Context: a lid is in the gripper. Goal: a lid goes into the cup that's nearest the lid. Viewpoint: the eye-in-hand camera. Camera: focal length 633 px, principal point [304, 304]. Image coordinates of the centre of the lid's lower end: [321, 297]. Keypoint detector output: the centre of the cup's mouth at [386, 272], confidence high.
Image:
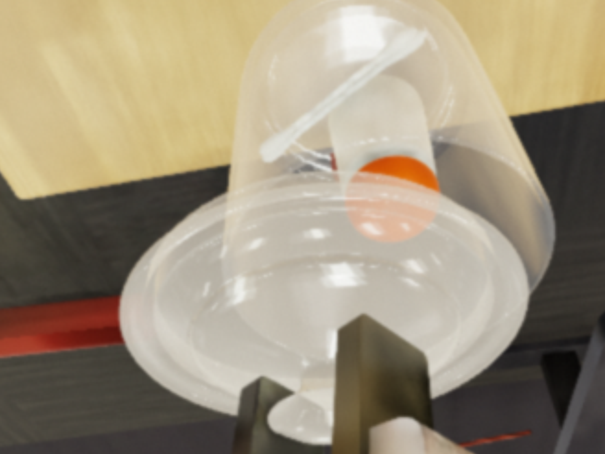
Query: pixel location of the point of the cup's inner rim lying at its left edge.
[231, 292]
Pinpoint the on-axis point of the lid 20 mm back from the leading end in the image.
[327, 368]
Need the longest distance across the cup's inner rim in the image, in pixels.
322
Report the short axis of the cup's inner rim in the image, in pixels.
216
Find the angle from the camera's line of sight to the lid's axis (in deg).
53.7
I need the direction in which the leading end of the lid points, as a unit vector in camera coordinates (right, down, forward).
[-0.05, -0.81, 0.58]
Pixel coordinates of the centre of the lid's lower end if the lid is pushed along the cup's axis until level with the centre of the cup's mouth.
[318, 251]
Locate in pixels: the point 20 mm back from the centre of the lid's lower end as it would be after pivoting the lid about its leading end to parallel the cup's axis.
[326, 365]
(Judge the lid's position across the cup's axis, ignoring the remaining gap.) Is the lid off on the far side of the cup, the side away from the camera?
No
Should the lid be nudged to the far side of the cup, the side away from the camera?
Yes
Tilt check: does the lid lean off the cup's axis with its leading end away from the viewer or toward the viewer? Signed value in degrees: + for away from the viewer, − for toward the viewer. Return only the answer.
-3.6
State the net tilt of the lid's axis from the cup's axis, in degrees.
3.7
